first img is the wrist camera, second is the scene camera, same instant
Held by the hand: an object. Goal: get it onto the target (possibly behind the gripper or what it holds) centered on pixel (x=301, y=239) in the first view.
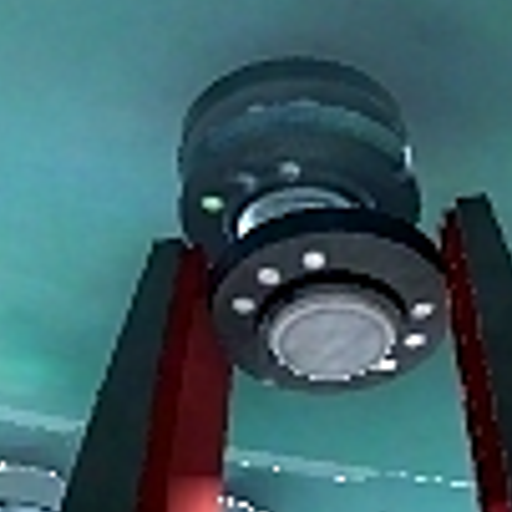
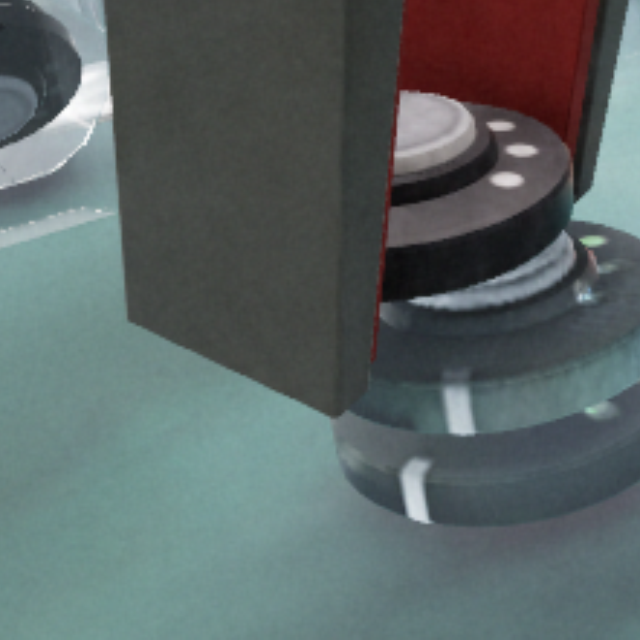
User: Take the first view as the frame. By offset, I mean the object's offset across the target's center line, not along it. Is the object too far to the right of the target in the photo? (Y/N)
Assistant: Y
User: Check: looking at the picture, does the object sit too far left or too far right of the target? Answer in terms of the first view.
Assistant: Too far right
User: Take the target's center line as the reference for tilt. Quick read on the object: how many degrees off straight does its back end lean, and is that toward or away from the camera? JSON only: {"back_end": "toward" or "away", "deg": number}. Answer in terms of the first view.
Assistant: {"back_end": "toward", "deg": 5}
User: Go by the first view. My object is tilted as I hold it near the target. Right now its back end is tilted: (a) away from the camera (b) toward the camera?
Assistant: b
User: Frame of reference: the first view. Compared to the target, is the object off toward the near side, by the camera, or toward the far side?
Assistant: Toward the far side, 8 mm.
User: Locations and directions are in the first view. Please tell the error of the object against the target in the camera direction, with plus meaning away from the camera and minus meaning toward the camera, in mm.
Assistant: +8 mm
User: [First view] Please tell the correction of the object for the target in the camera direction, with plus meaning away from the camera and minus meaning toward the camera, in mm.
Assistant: -8 mm
